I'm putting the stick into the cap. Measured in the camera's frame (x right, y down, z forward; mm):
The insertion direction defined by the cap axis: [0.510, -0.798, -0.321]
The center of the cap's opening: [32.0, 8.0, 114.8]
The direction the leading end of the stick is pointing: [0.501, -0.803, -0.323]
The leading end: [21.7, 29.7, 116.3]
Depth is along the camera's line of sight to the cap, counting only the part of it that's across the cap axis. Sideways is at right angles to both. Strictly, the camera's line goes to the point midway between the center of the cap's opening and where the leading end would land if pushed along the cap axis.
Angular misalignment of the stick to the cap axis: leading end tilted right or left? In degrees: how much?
1 degree left

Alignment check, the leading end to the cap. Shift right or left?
left

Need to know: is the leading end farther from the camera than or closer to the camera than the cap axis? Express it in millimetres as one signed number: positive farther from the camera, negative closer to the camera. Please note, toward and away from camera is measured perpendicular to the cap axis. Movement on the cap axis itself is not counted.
-5
